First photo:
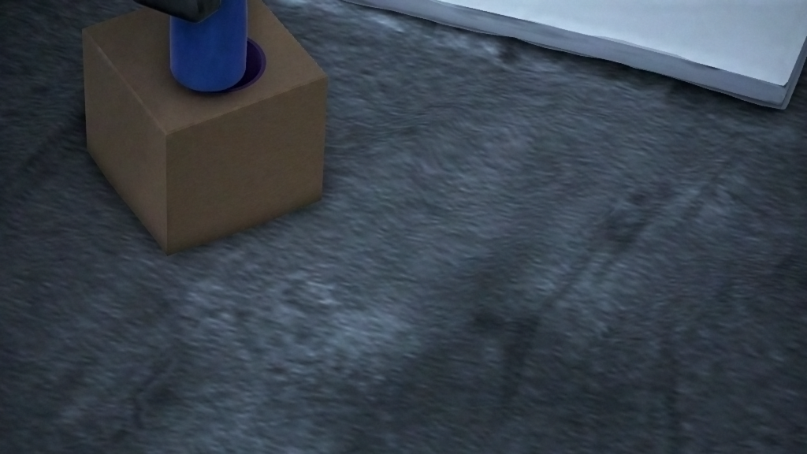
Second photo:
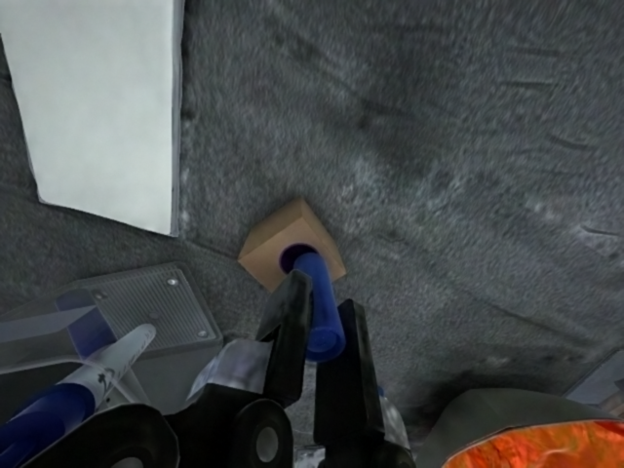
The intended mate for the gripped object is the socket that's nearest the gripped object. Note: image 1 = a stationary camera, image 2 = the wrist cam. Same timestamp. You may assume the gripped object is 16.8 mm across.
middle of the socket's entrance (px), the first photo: (218, 61)
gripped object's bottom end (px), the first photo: (208, 66)
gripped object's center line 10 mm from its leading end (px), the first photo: (208, 32)
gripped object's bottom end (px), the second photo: (309, 266)
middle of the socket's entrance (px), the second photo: (300, 261)
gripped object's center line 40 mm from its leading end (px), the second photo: (319, 333)
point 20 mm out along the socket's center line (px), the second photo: (301, 286)
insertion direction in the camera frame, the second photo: [-0.07, -0.42, 0.91]
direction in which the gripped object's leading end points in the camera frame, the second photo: [-0.09, -0.41, 0.91]
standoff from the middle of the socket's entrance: 2.5 mm
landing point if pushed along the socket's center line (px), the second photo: (309, 264)
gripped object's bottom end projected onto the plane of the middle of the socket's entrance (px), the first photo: (208, 75)

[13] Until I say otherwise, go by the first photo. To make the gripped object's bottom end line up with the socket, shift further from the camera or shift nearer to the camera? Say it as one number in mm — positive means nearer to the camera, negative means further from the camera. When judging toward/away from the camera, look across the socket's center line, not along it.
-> -4.7

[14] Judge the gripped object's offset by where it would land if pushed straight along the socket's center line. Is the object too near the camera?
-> Yes

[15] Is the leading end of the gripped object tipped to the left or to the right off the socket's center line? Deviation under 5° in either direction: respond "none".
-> none
